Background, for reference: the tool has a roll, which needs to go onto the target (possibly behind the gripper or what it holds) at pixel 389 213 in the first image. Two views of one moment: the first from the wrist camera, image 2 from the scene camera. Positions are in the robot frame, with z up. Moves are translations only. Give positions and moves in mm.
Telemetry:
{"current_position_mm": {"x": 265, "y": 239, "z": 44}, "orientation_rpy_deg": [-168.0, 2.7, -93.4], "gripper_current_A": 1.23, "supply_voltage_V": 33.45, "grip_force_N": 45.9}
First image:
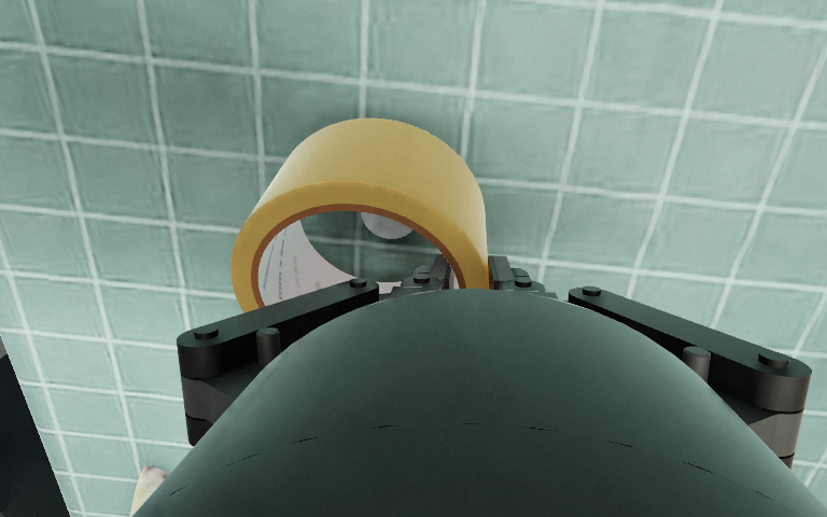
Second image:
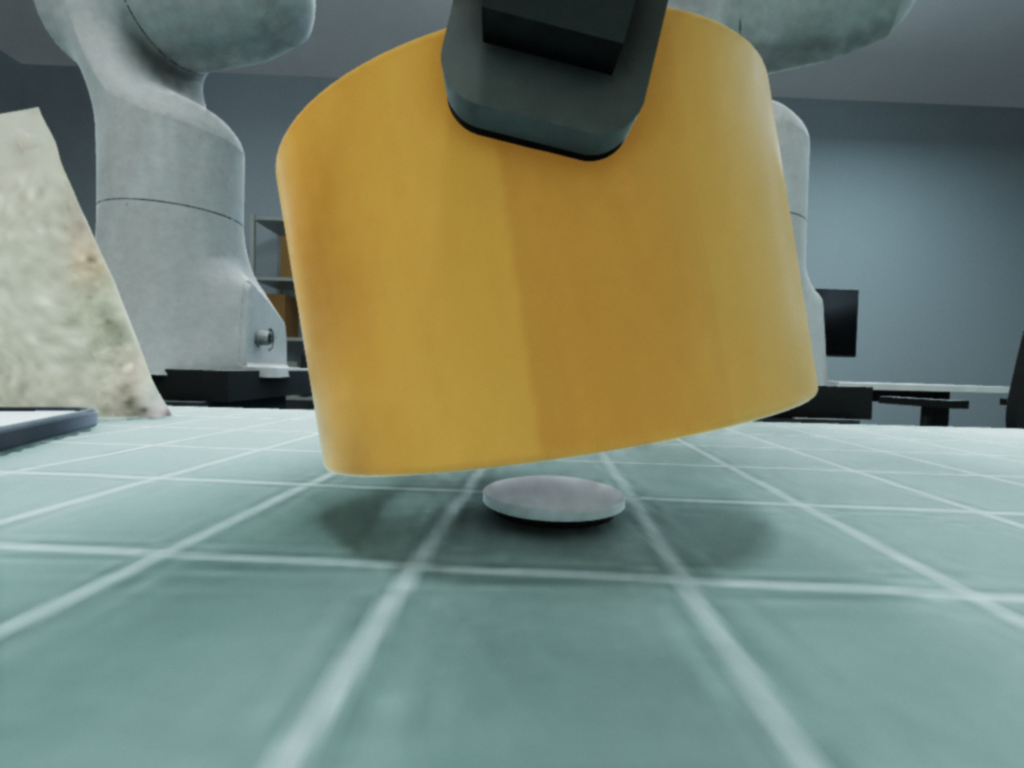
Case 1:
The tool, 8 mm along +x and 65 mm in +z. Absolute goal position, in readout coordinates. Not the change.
{"x": 273, "y": 239, "z": 109}
